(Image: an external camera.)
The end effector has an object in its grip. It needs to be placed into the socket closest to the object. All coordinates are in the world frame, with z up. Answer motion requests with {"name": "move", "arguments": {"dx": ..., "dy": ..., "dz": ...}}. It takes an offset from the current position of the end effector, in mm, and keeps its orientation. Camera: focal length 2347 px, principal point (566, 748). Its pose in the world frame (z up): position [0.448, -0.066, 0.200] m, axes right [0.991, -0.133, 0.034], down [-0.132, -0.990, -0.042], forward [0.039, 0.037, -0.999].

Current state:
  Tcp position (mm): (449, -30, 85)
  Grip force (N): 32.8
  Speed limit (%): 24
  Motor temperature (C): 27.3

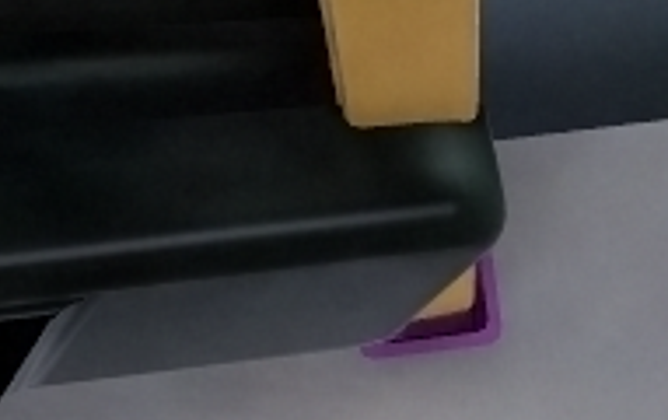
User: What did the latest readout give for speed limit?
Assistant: 24%

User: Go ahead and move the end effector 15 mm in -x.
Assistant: {"name": "move", "arguments": {"dx": -15, "dy": 0, "dz": 0}}
